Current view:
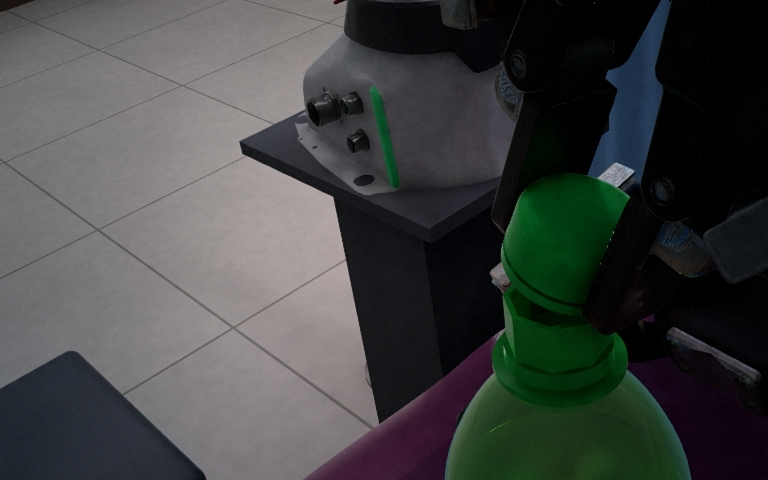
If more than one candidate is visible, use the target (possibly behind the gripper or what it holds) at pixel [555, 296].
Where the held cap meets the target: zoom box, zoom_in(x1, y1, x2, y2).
zoom_in(450, 170, 660, 380)
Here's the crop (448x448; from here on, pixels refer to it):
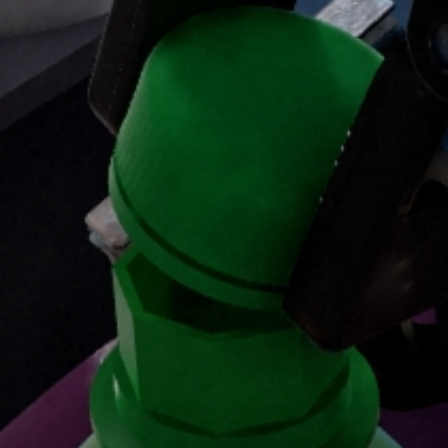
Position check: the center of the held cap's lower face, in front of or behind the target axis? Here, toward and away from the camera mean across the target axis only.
Behind
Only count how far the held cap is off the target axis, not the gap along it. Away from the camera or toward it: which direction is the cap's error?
Away from the camera.
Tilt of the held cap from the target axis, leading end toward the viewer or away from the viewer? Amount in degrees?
11 deg away
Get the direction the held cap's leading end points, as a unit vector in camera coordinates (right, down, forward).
[-0.14, 0.69, 0.71]
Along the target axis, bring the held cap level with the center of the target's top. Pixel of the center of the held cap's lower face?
[246, 257]
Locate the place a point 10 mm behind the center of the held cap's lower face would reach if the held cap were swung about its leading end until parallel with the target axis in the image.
[240, 124]
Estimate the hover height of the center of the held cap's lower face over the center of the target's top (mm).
7.2
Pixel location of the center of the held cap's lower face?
[244, 203]
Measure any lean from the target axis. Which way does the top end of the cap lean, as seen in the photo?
Right
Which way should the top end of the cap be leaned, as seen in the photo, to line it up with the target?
Left
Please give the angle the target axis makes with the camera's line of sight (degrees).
53
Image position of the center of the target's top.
[225, 270]
